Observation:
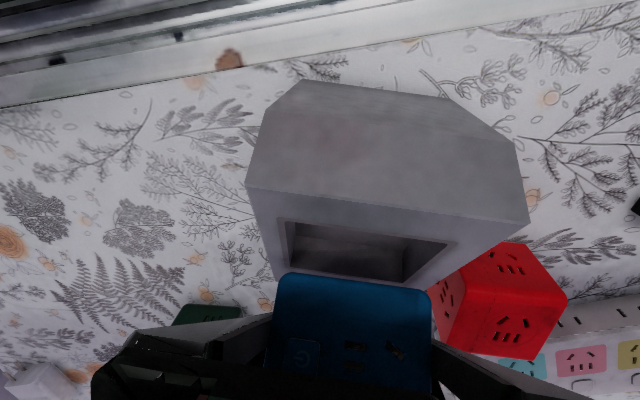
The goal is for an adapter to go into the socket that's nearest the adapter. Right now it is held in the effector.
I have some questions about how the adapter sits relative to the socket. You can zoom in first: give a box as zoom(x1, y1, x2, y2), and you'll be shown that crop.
zoom(240, 120, 520, 400)
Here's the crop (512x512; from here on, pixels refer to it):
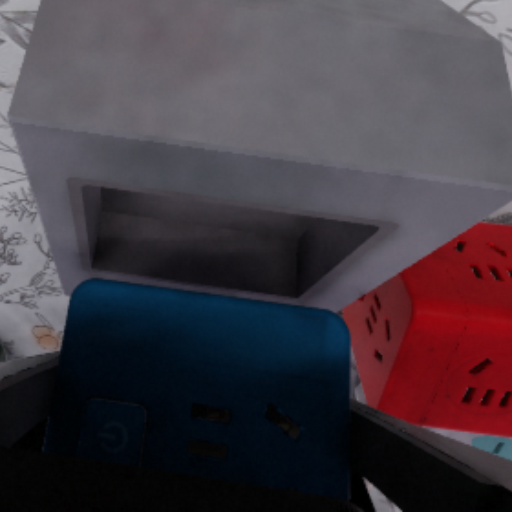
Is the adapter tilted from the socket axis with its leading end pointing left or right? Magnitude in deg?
right, 1°
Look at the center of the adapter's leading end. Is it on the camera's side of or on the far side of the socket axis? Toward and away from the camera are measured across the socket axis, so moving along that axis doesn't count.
far side
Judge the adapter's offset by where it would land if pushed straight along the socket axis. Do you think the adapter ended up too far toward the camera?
No
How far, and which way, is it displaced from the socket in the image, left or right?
1 mm left
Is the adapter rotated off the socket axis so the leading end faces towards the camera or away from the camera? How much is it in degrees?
towards, 8°
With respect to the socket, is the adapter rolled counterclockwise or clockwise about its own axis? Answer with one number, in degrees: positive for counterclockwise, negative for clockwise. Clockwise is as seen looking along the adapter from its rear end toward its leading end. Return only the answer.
3
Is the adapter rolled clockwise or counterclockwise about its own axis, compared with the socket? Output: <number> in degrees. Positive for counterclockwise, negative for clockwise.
3
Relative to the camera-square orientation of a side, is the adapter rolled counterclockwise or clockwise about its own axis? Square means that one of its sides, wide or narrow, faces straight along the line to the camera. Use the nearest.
clockwise
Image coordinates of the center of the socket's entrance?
[209, 251]
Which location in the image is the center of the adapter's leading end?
[201, 305]
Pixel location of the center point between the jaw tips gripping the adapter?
[191, 400]
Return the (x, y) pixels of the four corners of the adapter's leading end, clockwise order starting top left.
[80, 274], [344, 310], [287, 327], [105, 302]
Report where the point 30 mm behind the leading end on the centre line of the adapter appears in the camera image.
[189, 433]
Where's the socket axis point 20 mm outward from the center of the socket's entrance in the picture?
[202, 330]
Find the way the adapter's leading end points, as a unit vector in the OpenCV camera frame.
[0.14, -0.93, 0.35]
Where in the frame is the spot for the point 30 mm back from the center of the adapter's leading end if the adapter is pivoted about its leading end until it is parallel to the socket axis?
[190, 434]
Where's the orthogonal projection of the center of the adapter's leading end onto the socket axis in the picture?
[205, 299]
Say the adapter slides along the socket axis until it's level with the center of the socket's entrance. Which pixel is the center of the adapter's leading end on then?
[205, 259]
